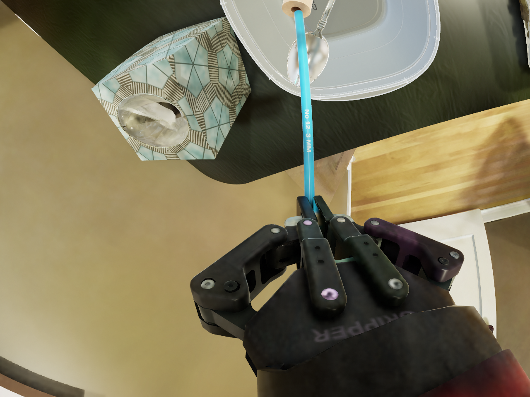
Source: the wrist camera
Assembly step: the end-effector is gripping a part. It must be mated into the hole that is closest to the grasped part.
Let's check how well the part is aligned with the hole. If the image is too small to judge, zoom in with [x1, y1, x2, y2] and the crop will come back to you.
[260, 0, 360, 100]
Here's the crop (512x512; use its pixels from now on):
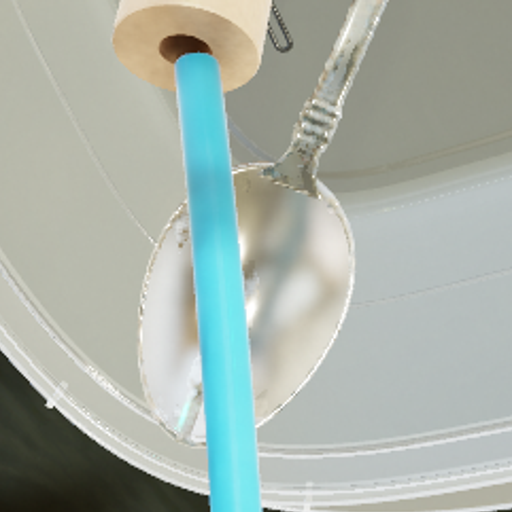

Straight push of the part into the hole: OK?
Not yet. Swing the part's back end 13° left, pivoting on its leading end. Move the part 2 mm left and 1 mm closer to the camera. Then slide it straight in.

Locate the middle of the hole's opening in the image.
(185,51)

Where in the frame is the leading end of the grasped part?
(196,62)

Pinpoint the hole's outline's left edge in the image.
(158,45)

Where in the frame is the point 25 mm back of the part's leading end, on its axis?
(209,184)

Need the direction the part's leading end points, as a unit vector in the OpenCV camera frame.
[-0.03, -0.99, -0.12]

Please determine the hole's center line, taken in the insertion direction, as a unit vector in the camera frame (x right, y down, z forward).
[0.20, -0.98, -0.09]

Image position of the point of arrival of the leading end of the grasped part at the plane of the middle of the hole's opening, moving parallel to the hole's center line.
(197,58)

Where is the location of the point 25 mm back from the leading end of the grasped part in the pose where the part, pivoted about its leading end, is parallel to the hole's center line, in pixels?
(171,176)
